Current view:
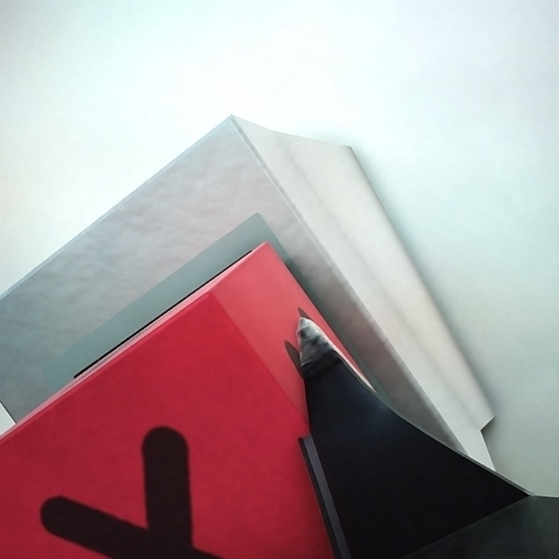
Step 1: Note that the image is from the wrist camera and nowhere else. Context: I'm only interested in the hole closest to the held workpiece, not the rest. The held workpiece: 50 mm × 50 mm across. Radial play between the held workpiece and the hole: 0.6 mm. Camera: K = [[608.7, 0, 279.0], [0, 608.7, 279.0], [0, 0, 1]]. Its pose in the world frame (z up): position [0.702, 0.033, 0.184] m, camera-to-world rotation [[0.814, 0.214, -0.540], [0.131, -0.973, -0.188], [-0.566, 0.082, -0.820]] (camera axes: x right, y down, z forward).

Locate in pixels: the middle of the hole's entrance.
[226, 412]

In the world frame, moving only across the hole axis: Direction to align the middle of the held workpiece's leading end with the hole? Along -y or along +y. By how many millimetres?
-y, 3.9 mm

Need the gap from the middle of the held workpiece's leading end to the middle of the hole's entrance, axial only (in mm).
5.3 mm

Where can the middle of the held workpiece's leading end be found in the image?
[241, 408]

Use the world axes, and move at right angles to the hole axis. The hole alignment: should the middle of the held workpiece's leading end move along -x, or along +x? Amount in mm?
-x, 3.8 mm

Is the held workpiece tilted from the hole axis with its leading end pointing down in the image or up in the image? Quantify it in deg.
Up, 1 deg

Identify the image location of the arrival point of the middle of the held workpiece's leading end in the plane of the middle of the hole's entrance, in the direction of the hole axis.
[247, 398]

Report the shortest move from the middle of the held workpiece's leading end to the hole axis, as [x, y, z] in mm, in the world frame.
[-3.8, -3.9, 1.8]

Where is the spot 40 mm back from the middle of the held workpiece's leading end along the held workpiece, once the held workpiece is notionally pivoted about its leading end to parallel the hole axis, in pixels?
[176, 511]

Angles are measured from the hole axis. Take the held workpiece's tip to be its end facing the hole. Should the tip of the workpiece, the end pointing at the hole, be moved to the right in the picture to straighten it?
Yes

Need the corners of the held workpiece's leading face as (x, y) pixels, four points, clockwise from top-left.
[78, 375], [267, 240], [412, 441], [218, 558]

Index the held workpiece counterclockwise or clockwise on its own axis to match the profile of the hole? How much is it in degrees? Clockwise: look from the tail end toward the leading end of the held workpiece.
0 deg

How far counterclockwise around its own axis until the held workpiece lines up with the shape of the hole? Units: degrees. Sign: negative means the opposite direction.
0

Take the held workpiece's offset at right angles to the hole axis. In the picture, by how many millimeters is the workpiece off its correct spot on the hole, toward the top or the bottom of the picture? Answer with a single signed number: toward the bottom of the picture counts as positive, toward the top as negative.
-3.3 mm

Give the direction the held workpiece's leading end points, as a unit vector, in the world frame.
[-0.47, 0.01, -0.88]

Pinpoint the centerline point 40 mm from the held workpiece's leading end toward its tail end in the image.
[191, 516]
